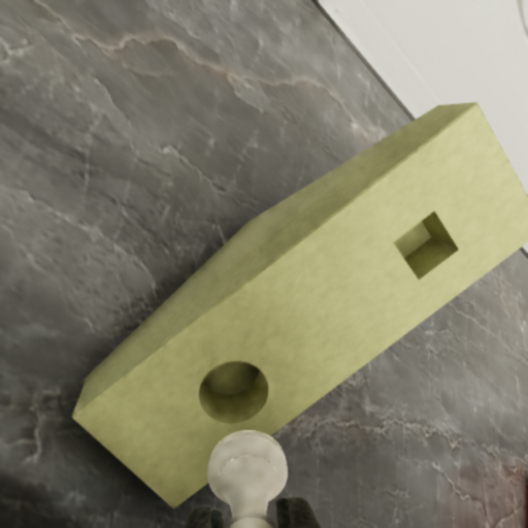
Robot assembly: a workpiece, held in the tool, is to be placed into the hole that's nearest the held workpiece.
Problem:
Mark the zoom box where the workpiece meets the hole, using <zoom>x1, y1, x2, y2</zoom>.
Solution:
<zoom>80, 208, 400, 528</zoom>
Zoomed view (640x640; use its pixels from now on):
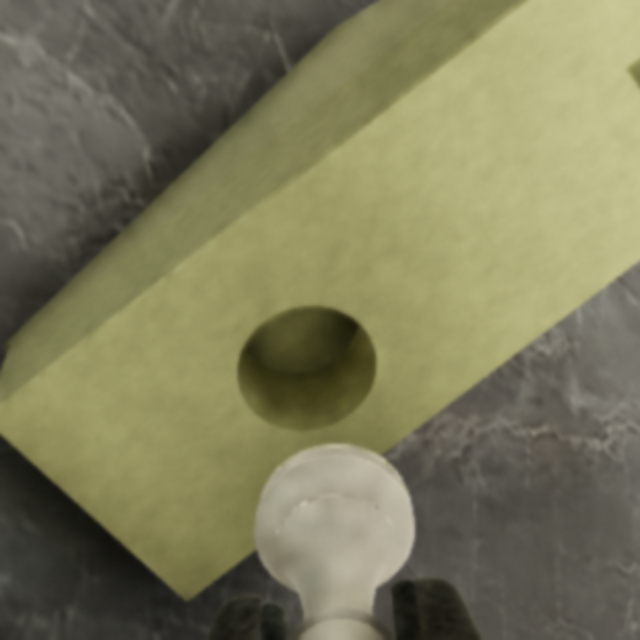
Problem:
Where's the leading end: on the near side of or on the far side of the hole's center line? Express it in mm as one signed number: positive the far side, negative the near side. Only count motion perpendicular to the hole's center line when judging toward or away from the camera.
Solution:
-2
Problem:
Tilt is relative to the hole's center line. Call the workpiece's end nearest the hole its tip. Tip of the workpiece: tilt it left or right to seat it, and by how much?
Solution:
Left by 5°
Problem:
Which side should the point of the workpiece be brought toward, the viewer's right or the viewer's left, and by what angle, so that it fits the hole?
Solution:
The viewer's left, 5°
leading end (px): (334, 505)
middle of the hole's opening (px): (307, 369)
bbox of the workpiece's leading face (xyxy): [257, 439, 409, 568]
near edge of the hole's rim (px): (296, 307)
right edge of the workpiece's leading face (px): (409, 493)
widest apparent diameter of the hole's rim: 141 px
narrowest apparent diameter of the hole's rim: 123 px
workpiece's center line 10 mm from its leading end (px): (336, 567)
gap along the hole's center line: 34 mm
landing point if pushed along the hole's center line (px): (307, 357)
